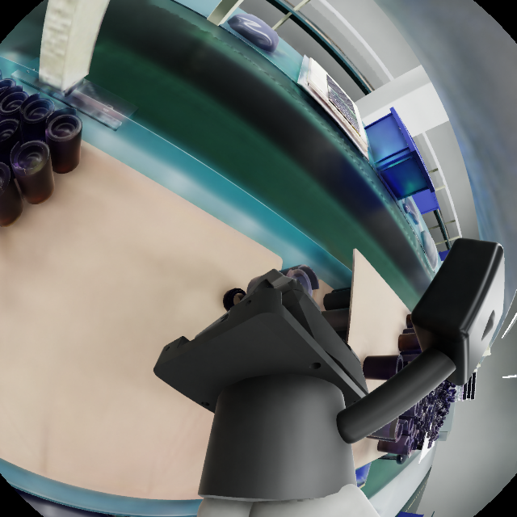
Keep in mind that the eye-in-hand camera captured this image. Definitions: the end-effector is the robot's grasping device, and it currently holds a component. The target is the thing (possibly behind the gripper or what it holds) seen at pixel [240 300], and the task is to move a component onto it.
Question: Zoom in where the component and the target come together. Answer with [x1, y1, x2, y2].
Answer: [200, 230, 330, 360]
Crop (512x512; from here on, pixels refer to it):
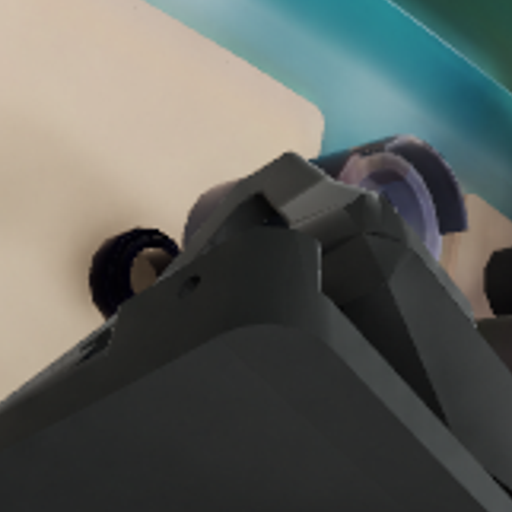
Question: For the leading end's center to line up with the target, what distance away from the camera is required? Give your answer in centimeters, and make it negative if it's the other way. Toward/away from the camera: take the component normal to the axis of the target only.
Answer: -0.30
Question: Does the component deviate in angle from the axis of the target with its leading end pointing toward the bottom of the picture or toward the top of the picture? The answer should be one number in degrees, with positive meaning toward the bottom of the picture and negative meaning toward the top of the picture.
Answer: -1
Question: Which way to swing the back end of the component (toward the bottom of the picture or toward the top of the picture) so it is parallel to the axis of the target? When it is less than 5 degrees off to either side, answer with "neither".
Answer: neither
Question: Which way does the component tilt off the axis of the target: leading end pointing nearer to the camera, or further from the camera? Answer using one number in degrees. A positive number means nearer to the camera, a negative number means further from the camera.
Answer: 1
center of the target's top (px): [157, 278]
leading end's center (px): [237, 252]
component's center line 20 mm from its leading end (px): [303, 241]
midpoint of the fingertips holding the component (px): [313, 224]
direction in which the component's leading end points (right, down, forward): [-0.64, 0.23, 0.74]
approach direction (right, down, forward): [-0.62, 0.24, 0.74]
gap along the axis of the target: 2.67 cm
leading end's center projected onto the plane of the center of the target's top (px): [165, 266]
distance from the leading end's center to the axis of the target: 0.38 cm
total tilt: 1 degree
